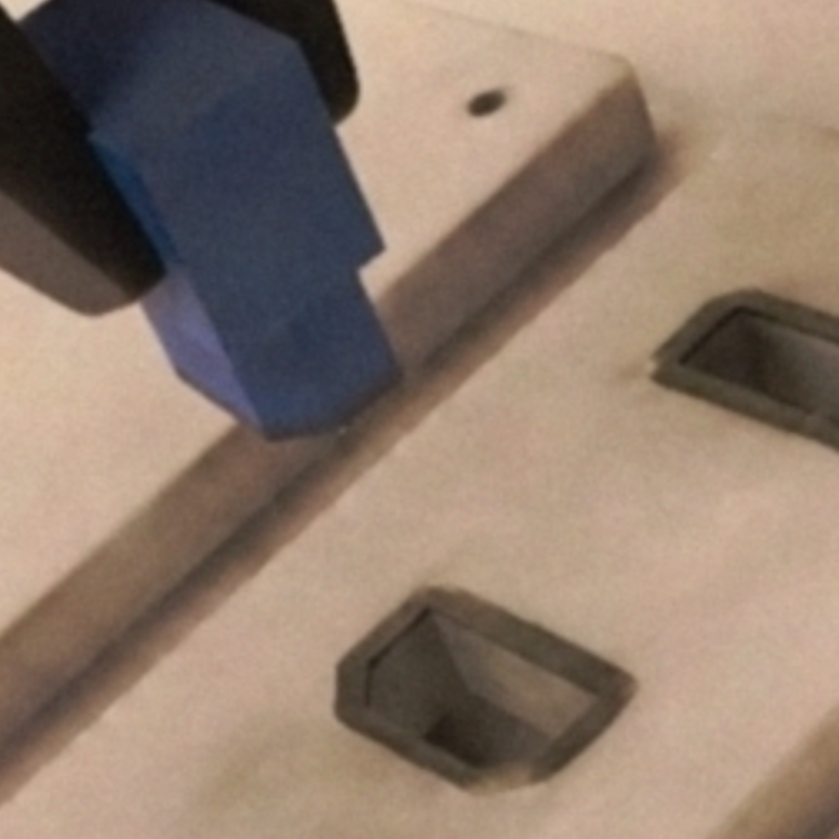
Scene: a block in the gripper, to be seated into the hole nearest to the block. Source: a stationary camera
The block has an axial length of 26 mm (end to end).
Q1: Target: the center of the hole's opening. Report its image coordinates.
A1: [466, 692]
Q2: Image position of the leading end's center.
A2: [275, 369]
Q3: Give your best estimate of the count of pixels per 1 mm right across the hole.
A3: 14.1
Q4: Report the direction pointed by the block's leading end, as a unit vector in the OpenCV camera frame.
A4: [0.37, 0.67, 0.64]
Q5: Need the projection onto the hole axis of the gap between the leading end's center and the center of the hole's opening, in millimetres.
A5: 31.3 mm
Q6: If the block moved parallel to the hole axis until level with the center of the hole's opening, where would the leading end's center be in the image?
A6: [432, 692]
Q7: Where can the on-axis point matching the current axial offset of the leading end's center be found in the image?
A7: [312, 367]
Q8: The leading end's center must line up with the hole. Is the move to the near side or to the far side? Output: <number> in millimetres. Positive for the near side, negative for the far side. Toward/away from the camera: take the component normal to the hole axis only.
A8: 1.5
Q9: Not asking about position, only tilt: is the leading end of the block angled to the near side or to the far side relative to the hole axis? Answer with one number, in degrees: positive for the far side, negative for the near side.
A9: 1
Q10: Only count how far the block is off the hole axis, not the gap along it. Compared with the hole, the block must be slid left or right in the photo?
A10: Right
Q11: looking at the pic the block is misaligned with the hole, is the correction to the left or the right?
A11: to the right
